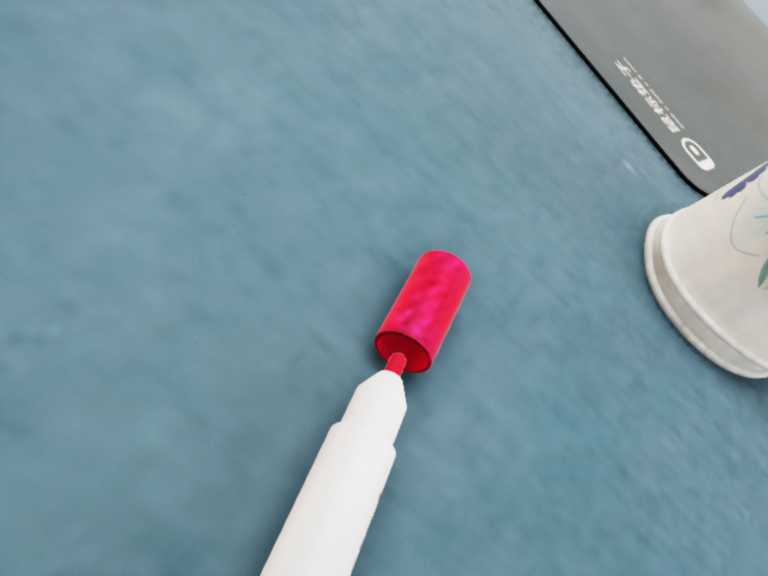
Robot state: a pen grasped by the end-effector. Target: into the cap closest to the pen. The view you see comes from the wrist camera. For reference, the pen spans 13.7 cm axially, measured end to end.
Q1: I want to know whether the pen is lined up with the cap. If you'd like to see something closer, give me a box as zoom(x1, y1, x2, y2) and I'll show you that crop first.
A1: zoom(300, 260, 520, 480)
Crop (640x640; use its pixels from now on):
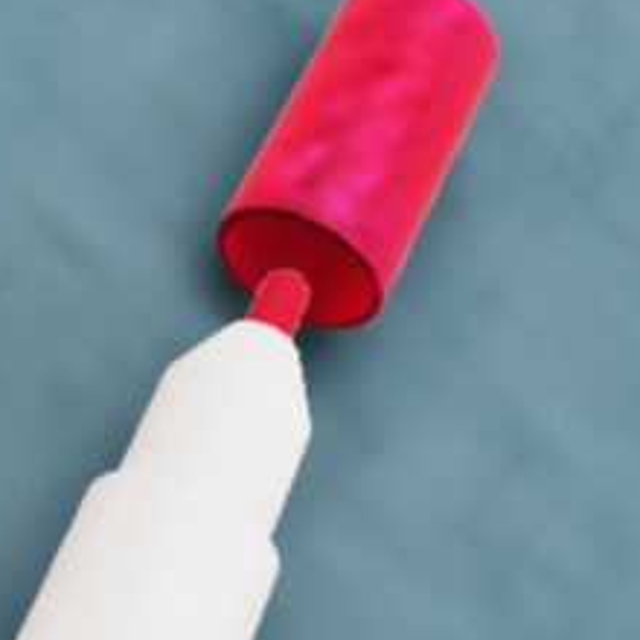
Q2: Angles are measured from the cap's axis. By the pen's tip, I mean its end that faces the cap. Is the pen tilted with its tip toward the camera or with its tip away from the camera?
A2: It's tilted 4° with its tip away from the camera.
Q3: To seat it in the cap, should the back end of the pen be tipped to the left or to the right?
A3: left
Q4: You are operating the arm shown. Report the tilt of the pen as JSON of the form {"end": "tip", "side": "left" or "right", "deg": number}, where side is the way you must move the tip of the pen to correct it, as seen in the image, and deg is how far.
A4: {"end": "tip", "side": "right", "deg": 3}
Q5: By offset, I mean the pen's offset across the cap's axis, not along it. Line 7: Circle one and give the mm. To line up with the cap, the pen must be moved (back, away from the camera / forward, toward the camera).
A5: Back, away from the camera, 6.4 mm
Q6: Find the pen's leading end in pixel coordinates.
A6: x=290, y=277
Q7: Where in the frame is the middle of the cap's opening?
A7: x=297, y=271
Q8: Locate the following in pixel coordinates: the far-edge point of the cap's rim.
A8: x=278, y=308
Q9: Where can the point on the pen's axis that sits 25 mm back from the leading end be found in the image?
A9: x=177, y=543
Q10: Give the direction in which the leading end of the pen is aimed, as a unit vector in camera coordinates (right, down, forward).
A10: [0.34, -0.67, 0.66]
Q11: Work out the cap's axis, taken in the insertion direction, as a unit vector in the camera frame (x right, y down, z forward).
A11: [0.41, -0.68, 0.61]
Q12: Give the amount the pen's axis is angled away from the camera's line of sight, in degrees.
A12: 54°
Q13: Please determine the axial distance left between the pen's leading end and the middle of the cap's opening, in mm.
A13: 5.0 mm
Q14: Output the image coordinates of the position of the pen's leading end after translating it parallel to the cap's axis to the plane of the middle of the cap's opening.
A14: x=314, y=232
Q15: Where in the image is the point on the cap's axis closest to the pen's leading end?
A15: x=274, y=315
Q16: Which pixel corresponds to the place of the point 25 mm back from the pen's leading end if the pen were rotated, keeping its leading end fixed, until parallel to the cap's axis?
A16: x=154, y=541
